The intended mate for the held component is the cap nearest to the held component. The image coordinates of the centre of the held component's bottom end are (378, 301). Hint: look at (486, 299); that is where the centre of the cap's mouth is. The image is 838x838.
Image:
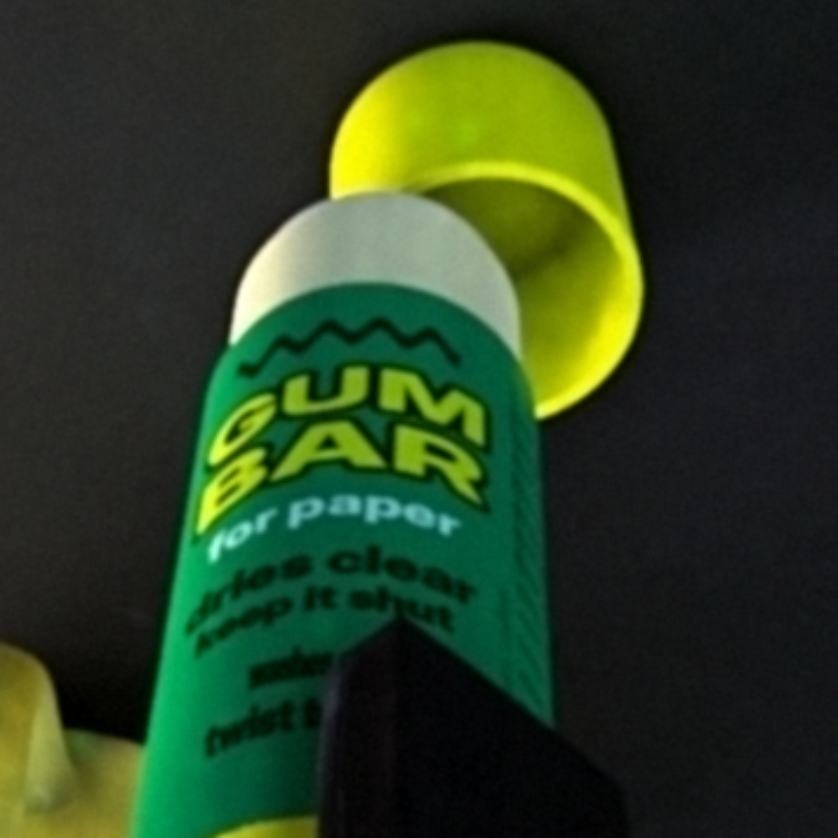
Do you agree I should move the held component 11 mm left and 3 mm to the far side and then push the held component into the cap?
Not yet. That move goes the wrong way. Tilt the held component's tail end 3° right and 3° to the far side, pivoting on its leading end. Shift the held component 11 mm right and 3 mm to the far side. Then push it straight in.
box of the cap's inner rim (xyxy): [346, 176, 626, 415]
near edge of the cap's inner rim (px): (479, 176)
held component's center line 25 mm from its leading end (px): (370, 436)
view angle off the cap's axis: 31°
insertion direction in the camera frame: [0.00, -0.53, 0.85]
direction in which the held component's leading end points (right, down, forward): [0.05, -0.49, 0.87]
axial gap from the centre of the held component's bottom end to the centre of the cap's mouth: 3 mm
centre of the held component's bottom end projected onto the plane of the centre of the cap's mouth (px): (378, 284)
